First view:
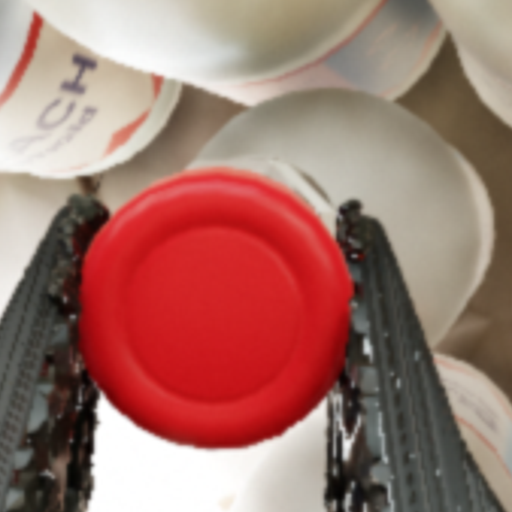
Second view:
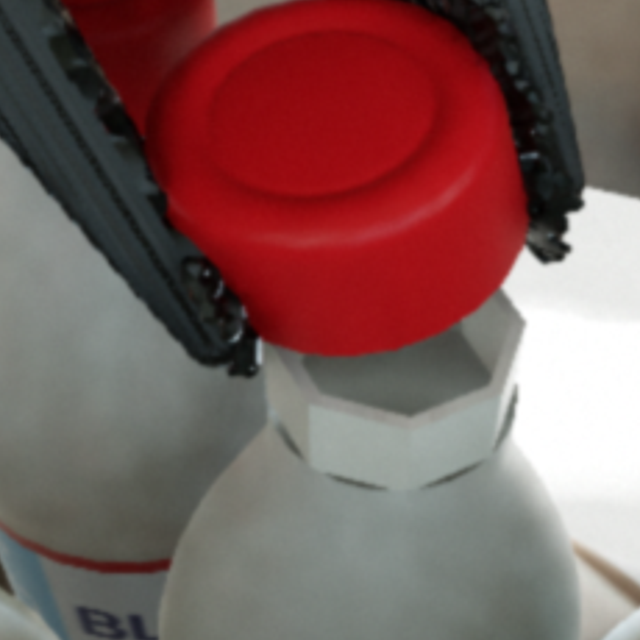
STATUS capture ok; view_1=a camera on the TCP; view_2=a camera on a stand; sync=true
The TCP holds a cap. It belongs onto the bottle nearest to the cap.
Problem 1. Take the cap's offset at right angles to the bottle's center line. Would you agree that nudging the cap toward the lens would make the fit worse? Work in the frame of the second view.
No
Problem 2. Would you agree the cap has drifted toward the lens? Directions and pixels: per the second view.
No
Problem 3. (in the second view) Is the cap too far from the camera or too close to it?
Too far from the camera, by 3.5 mm.
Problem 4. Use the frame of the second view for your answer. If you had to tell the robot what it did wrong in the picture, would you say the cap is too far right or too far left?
I'd say it's too far left.
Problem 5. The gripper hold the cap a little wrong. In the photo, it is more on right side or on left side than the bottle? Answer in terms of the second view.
Left side
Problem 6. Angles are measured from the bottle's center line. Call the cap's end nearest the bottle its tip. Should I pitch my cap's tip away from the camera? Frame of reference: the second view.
No.
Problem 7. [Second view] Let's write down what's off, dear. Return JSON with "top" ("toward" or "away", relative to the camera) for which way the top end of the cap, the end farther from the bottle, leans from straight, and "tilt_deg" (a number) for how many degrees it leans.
{"top": "toward", "tilt_deg": 4}
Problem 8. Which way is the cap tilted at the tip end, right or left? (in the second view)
Right
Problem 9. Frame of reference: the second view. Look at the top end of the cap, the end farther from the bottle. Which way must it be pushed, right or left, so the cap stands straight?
Right
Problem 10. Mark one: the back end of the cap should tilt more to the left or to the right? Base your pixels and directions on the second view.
right
